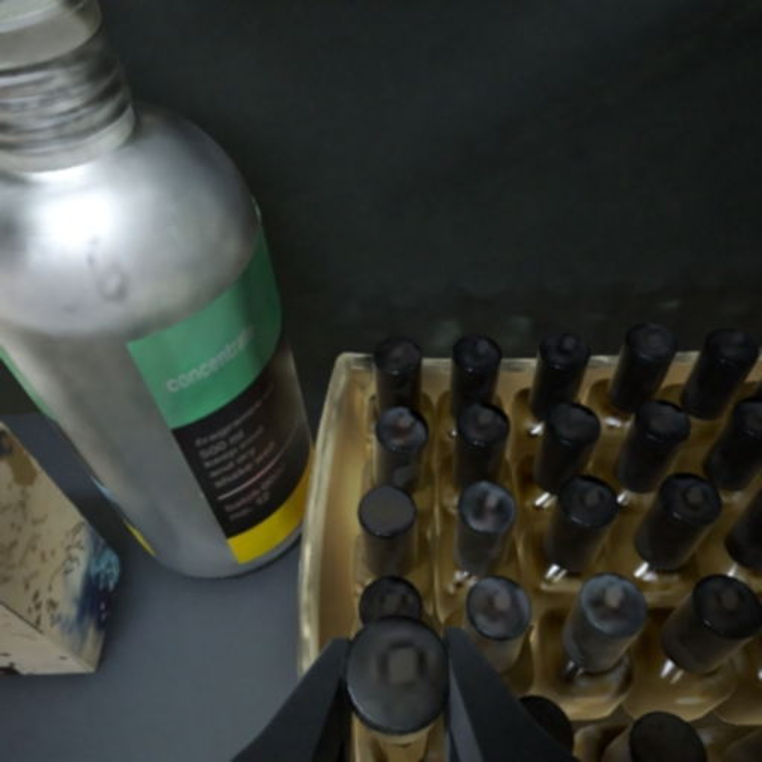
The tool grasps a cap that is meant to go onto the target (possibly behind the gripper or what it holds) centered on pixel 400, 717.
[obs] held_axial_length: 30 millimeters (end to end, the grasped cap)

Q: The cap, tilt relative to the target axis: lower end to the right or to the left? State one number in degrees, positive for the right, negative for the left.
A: -1
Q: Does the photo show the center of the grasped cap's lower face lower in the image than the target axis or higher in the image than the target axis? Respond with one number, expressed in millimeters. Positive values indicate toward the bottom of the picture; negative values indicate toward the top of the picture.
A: 3.4
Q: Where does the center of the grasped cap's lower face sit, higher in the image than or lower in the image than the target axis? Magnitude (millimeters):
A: lower, 3.4 mm
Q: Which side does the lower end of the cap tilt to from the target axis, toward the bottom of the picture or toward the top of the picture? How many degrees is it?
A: up, 8°
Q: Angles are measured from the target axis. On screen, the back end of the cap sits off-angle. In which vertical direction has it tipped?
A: Down
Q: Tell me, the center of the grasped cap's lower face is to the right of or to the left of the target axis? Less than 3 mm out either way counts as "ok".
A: ok
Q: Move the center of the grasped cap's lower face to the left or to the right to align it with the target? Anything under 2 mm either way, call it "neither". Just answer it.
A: neither
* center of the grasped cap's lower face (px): (398, 693)
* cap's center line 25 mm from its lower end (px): (397, 675)
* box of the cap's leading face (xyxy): [353, 646, 442, 744]
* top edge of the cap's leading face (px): (397, 646)
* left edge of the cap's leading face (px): (353, 694)
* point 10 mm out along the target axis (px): (399, 706)
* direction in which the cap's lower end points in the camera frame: [0.03, 0.51, 0.86]
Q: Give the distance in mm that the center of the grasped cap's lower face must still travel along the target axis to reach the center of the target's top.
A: Unclear when looking along the axis: roughly 31 to 49 mm. A look from the side would settle it.
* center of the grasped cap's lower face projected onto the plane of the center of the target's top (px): (402, 735)
